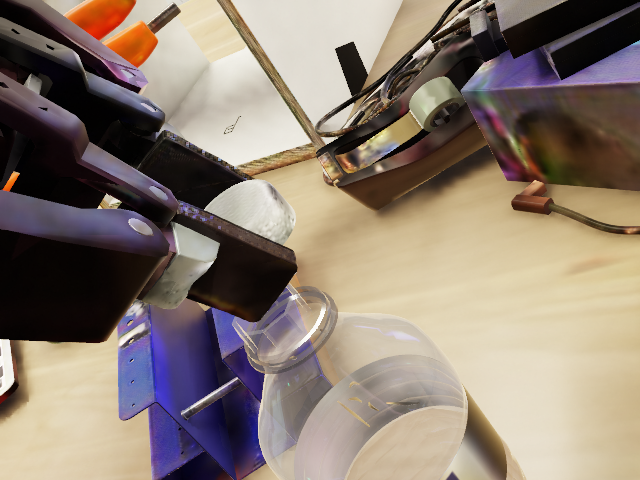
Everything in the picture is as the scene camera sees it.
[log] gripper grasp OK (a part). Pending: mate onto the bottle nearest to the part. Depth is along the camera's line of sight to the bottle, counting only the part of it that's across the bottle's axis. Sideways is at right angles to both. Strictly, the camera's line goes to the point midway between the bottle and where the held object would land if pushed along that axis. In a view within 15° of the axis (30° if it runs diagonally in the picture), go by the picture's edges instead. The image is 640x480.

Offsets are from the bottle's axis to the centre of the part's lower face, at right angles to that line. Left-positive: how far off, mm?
-10.4 mm

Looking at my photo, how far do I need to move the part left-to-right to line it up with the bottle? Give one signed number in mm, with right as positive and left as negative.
-10.4 mm

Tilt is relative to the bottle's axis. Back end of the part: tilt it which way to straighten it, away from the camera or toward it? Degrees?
Away from the camera, 4.2°

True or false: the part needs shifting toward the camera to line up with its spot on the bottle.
True

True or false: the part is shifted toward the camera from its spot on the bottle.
False

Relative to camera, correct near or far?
Near
